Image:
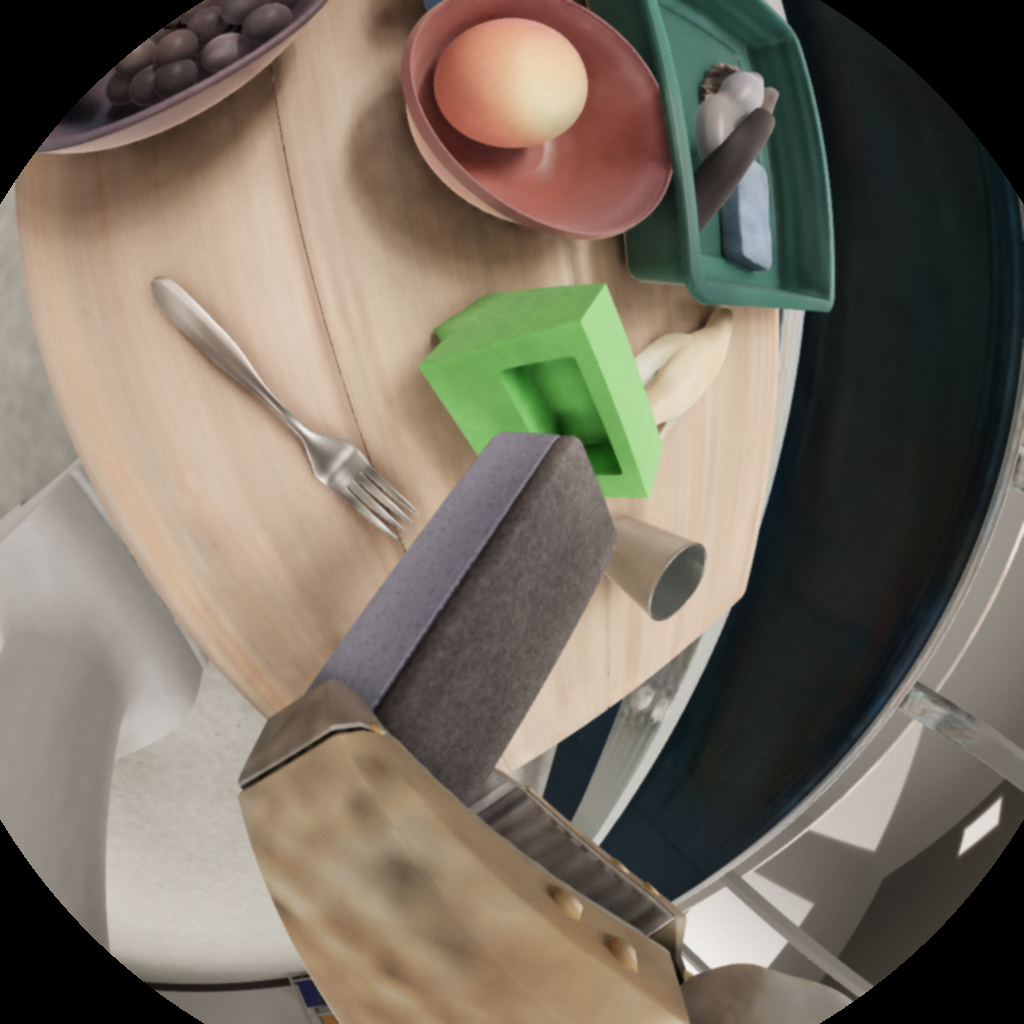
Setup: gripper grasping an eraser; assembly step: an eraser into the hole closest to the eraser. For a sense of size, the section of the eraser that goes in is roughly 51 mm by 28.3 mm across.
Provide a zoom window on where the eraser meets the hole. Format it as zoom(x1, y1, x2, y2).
zoom(280, 280, 860, 860)
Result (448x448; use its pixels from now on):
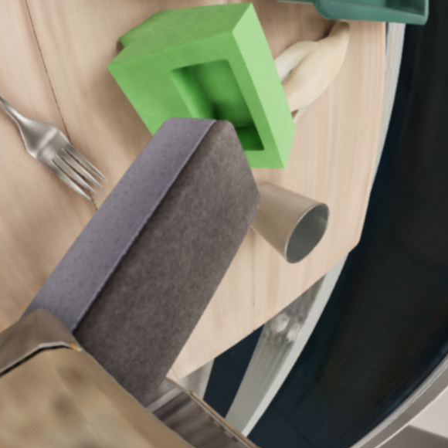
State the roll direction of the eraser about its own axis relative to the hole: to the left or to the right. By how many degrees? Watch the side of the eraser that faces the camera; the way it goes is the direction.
4° right
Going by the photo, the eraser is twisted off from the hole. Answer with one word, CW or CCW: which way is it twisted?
CW
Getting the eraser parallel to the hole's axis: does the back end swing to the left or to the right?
Right
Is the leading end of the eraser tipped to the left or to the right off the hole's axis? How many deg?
5° right
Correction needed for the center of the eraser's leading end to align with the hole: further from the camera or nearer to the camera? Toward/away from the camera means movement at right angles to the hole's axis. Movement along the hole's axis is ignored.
Further
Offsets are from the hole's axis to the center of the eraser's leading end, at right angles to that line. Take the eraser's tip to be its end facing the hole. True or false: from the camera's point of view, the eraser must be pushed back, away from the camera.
True
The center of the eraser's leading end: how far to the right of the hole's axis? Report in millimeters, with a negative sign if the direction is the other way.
+10.6
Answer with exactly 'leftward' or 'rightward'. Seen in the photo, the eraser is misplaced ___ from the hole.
rightward
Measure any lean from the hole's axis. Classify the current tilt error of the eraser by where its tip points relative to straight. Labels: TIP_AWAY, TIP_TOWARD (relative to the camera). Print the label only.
TIP_TOWARD
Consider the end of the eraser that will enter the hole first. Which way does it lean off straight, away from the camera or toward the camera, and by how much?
Toward the camera, 5°
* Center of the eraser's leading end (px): [221, 159]
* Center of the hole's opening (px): [218, 111]
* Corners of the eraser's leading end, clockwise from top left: [173, 114], [233, 118], [262, 198], [212, 188]
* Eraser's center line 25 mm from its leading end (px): [193, 205]
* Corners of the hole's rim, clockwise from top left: [166, 70], [226, 57], [265, 150], [211, 151]
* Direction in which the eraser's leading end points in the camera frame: [0.50, -0.75, 0.43]
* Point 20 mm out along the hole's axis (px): [203, 139]
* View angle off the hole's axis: 45°
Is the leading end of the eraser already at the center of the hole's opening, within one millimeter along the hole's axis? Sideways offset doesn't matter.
No
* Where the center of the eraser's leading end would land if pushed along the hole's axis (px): [239, 117]
